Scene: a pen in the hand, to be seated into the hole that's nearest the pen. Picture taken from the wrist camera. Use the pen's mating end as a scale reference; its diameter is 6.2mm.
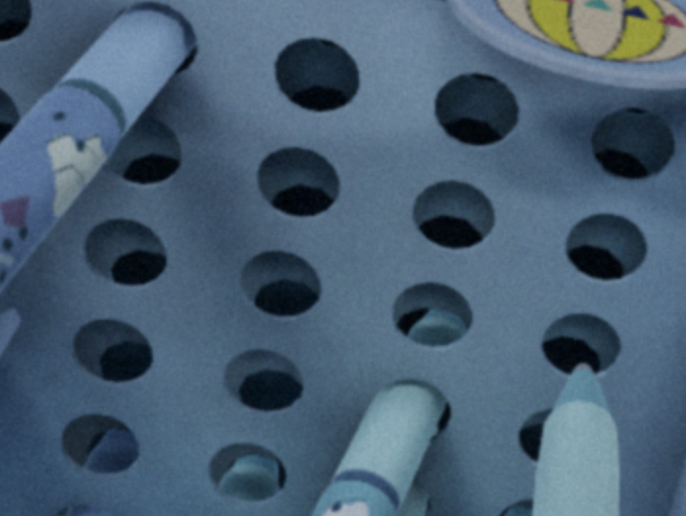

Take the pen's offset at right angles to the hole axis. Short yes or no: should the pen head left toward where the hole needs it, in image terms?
No
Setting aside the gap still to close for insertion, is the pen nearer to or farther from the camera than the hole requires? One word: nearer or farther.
farther
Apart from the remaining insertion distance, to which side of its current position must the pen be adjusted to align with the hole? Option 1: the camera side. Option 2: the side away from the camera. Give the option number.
1
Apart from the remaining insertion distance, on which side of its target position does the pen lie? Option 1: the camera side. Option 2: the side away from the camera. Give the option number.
2
